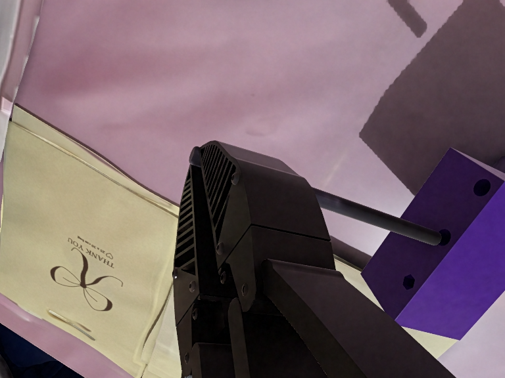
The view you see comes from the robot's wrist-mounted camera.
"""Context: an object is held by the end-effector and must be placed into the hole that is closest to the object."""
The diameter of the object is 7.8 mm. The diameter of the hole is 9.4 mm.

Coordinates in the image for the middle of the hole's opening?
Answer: (443, 237)
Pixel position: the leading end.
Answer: (436, 238)
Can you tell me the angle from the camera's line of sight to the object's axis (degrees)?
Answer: 43°
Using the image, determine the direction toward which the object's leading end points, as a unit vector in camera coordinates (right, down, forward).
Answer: [0.88, 0.29, 0.37]
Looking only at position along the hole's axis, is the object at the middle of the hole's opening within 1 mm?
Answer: no
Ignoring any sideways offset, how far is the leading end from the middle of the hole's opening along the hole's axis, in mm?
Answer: 6 mm
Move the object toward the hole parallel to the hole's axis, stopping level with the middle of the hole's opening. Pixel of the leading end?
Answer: (443, 241)
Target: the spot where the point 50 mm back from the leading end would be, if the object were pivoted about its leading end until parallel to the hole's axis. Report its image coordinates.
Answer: (364, 212)
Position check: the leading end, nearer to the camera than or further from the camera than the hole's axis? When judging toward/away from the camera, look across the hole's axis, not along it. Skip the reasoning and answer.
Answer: nearer
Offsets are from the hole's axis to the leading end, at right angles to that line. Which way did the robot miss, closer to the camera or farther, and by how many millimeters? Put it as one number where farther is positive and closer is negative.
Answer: -1 mm
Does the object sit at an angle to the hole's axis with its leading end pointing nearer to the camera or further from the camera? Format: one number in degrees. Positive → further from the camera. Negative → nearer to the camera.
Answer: 0
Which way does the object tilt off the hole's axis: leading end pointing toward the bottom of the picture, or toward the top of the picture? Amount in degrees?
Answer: up, 1°
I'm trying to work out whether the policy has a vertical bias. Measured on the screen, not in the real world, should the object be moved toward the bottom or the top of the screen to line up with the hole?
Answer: Top
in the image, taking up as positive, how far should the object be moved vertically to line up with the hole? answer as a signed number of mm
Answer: +2 mm
